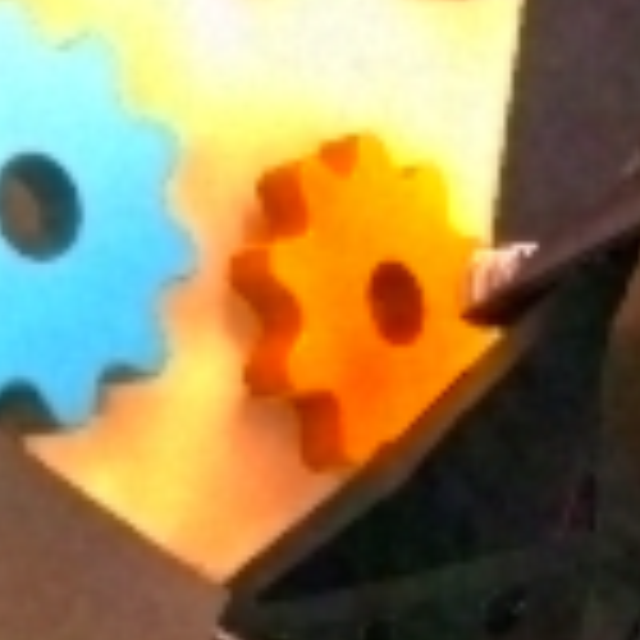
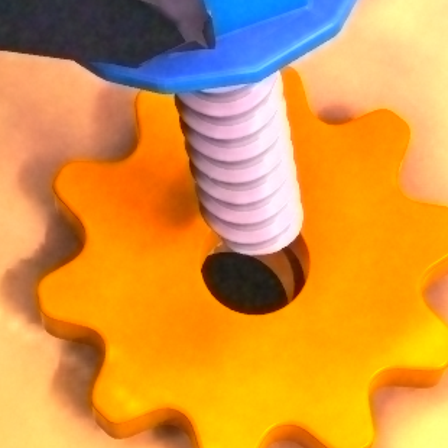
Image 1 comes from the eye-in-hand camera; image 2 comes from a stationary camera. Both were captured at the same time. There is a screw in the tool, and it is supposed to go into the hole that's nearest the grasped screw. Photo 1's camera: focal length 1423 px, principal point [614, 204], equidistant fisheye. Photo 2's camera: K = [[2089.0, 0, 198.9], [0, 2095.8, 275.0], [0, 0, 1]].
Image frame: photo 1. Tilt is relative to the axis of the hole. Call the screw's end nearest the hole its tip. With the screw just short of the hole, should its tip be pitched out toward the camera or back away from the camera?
Out toward the camera
